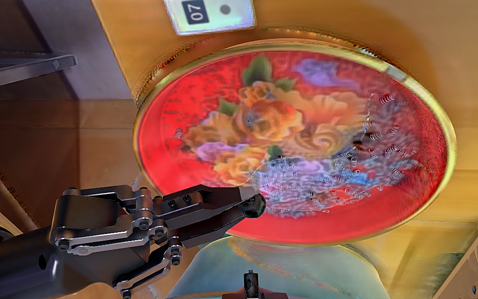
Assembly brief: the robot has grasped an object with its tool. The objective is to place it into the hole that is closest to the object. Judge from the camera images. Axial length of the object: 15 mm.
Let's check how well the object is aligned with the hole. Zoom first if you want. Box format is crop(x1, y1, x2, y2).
crop(190, 149, 340, 299)
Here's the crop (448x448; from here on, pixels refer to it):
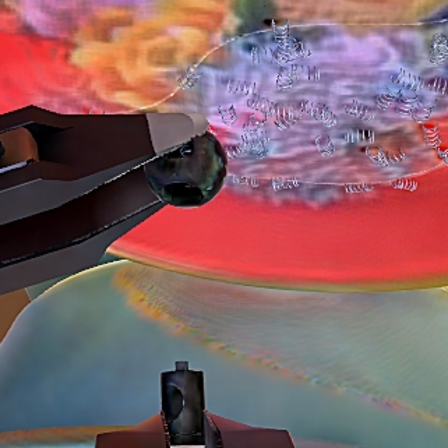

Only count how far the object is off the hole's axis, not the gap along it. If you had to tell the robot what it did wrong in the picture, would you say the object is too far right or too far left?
I'd say it's too far right.

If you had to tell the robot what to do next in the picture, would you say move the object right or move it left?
I'd say move it left.

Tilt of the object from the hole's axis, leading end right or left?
Left

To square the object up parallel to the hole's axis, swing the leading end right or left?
Right

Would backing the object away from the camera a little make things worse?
No

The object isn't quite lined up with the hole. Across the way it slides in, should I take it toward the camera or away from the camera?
away

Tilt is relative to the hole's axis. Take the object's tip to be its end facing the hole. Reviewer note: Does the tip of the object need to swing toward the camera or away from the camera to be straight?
The tip needs to swing 14° away from the camera.

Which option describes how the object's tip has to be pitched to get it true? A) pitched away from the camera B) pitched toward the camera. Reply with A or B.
A

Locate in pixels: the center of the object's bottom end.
x=181, y=361

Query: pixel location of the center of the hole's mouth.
x=182, y=193

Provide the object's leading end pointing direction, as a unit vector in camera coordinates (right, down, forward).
[-0.03, -0.90, 0.43]

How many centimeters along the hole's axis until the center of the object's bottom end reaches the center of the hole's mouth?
3.8 cm

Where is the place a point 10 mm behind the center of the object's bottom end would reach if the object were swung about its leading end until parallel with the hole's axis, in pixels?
x=175, y=413

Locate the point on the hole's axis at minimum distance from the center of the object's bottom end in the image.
x=162, y=364

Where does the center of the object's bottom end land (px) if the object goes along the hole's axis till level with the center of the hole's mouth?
x=200, y=190
